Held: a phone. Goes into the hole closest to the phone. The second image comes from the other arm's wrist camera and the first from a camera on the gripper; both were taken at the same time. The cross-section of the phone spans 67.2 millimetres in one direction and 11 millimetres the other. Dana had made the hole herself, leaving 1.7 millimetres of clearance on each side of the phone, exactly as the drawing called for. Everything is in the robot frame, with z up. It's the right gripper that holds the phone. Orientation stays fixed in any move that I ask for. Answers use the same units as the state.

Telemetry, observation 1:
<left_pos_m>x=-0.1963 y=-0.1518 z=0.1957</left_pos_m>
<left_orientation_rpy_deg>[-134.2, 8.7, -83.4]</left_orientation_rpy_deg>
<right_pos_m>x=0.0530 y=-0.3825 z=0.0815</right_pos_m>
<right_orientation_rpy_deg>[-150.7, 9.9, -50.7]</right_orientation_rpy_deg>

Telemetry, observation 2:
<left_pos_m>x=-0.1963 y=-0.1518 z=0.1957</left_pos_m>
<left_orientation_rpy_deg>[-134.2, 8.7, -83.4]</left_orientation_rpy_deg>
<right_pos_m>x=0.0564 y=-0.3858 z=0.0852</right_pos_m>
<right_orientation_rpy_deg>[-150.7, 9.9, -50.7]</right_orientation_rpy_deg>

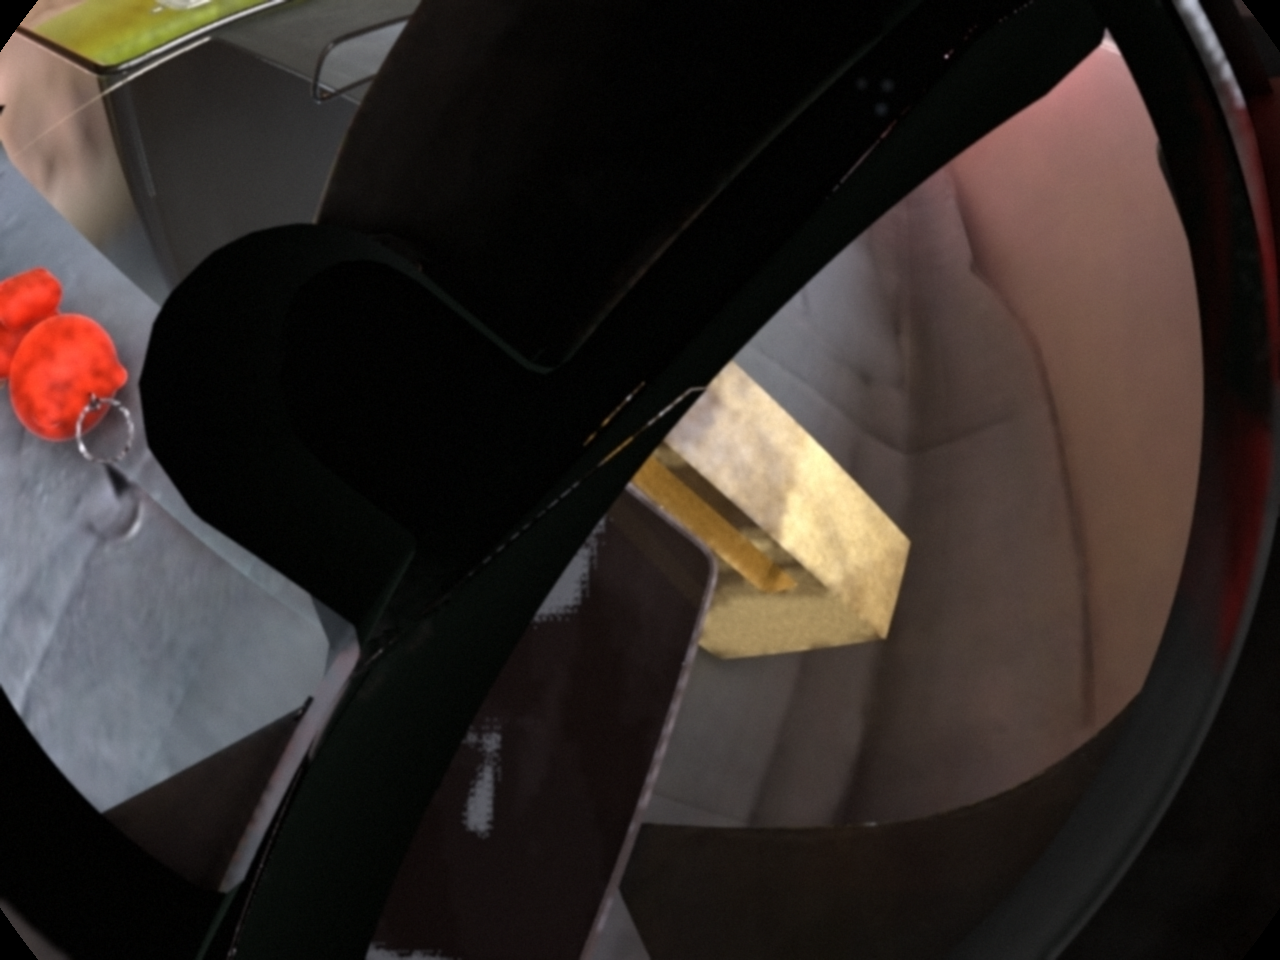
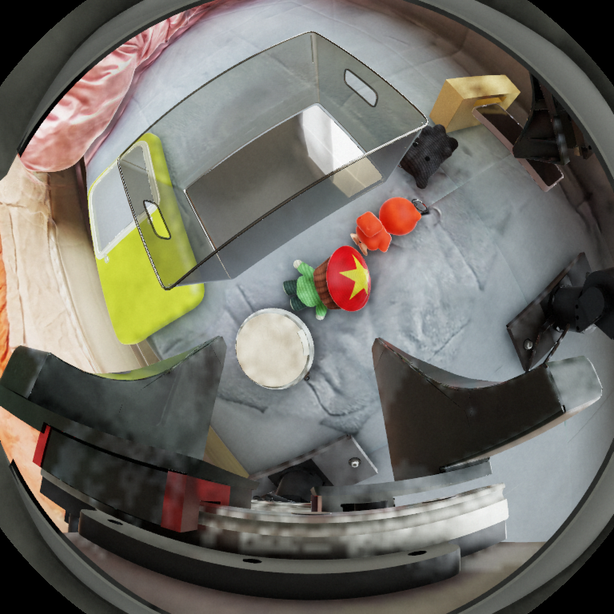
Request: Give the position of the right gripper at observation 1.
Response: x=0.0530 y=-0.3825 z=0.0815
